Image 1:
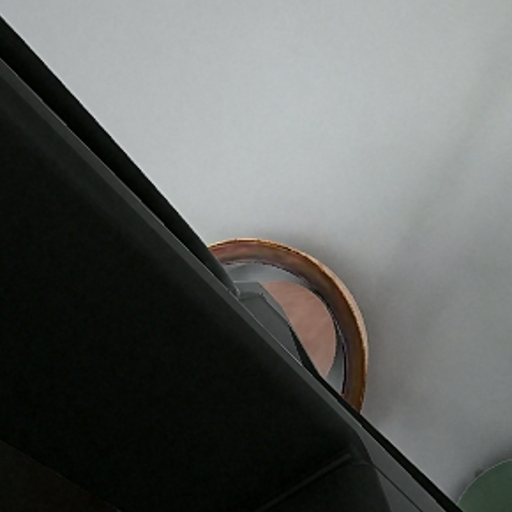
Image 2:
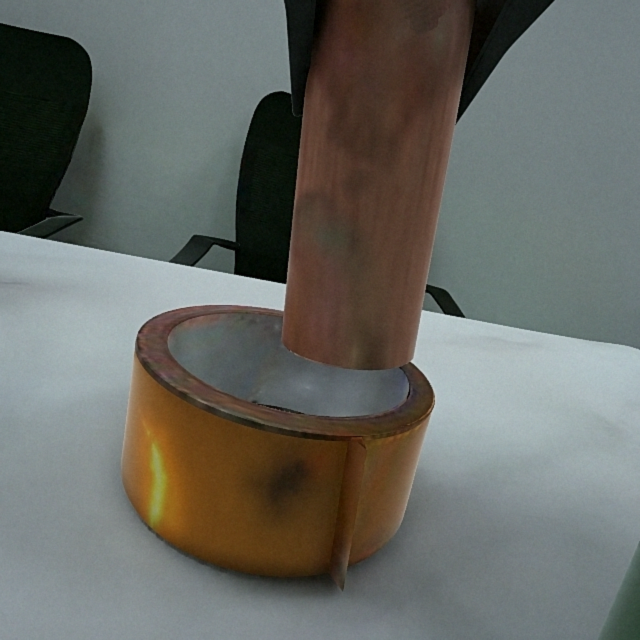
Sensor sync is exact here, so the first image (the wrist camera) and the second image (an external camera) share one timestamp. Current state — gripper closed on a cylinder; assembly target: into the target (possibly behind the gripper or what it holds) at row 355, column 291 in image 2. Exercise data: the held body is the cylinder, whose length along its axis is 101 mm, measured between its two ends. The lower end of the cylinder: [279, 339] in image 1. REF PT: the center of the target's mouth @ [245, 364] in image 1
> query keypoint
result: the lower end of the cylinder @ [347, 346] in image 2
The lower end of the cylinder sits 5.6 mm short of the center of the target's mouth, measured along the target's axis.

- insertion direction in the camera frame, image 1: [0.11, 0.20, 0.97]
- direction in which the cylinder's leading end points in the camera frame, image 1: [0.22, 0.18, 0.96]
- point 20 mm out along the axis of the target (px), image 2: [304, 295]
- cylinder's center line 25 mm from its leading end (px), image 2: [356, 270]
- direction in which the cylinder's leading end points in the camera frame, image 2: [-0.10, 0.96, 0.24]
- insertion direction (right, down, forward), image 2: [-0.22, 0.94, 0.27]
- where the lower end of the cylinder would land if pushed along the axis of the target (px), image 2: [343, 362]
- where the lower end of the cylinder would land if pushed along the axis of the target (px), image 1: [281, 337]

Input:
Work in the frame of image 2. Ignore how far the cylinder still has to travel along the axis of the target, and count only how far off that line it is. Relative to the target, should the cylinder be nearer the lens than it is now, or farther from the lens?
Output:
Nearer

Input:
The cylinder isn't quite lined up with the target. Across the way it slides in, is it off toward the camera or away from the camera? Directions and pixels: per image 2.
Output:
away

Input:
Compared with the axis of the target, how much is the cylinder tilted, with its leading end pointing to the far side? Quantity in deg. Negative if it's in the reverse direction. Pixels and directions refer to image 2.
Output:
-1

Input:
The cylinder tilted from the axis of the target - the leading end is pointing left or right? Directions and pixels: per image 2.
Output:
right

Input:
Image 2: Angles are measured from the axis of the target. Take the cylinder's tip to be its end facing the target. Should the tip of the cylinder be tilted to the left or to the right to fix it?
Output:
The tip should be tilted to the left.

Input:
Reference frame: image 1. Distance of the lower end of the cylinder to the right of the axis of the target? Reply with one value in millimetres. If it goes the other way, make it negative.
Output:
14.1

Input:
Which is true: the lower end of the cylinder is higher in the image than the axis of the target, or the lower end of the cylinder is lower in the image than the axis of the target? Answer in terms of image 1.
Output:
higher

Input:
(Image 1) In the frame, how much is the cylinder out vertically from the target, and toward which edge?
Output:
10.2 mm, toward the top edge

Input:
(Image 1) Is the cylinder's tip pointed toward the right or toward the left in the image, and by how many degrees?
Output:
Toward the right, 7°

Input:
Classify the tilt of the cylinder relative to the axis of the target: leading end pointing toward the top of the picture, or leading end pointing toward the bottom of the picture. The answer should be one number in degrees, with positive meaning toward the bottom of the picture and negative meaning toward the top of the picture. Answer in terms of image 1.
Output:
-1
